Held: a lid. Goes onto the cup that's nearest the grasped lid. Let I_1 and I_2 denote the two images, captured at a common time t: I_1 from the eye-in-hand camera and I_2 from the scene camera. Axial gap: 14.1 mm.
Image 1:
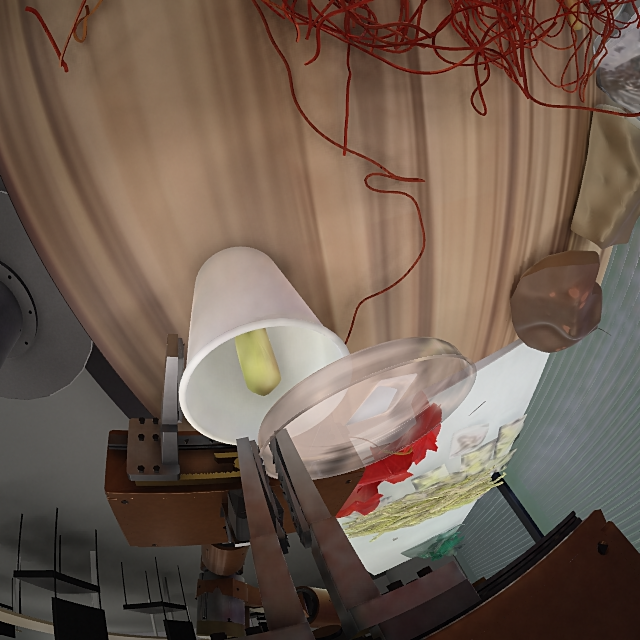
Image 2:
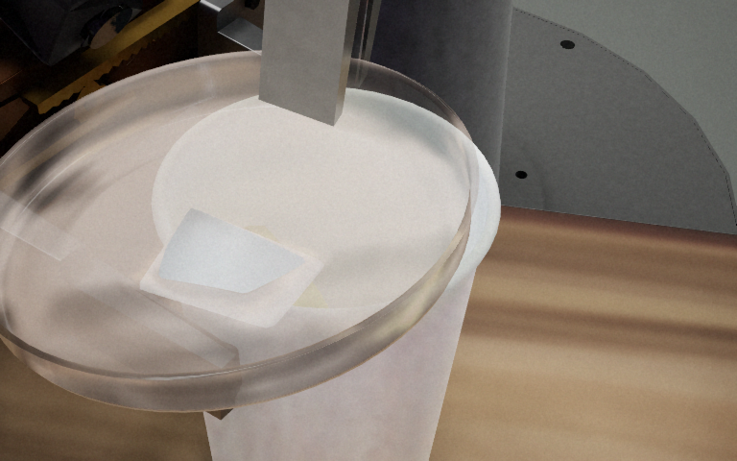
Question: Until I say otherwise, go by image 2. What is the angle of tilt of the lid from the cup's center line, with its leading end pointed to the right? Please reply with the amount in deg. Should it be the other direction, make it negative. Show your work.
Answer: Leading end at (229, 239)
10 mm back along its center line: (219, 196)
If it were straight, that would be at (228, 198)
The difference has a component of 8.9 px to the left
At about 5.73 px/mm, that's 8.9 / 5.73 = 1.6 mm
Its tail end leans asin(1.6 / 10) = 9° that way, so its leading end points to the right
Final answer: 9
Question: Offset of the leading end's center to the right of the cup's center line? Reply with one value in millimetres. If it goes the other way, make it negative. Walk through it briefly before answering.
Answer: Leading end at (229, 239), cup at (327, 189)
Gap along the axis ≈ 14.1 mm
Pushed straight on, it lands at (231, 294)
Its miss has a component of 95.9 px to the left
Scale that way ≈ 5.15 px/mm
Offset = 95.9 / 5.15 = 18.6 mm
Final answer: -18.6
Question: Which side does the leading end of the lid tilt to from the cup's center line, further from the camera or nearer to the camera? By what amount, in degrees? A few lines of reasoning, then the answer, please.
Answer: If it were straight, the lid would be seen about 47° from end-on
It's seen about 52° from end-on
Its tail end leans 52 - 47 = 5° further from the camera, so its leading end points nearer to the camera
Final answer: 5° nearer
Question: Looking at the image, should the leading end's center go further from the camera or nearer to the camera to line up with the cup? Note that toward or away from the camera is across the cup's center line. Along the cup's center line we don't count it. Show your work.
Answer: Image 2: leading end at (229, 239), cup at (327, 189)
Image 1: leading end at (363, 409), cup at (270, 395)
Let g be the gap along the axis, d the offset away from image 2's camera, and s the offset to the right in image 2
s ≈ -18.6 mm
In image 2 it looks -9.5 mm out along the axis: 0.75 g + 0.66 d + 0.03 s = -9.5
In image 1 it looks 33.5 mm across the axis (right is positive): -0.96 d - 0.27 s = 33.5
Solving: g = 14.2 mm, d = -29.7 mm
Final answer: Further
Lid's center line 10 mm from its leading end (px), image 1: (373, 430)
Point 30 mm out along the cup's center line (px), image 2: (330, 70)
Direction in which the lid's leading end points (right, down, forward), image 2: [0.12, 0.77, 0.63]
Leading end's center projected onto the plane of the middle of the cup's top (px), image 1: (350, 385)
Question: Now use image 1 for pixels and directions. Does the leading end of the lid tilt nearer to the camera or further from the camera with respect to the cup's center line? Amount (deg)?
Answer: 9° nearer
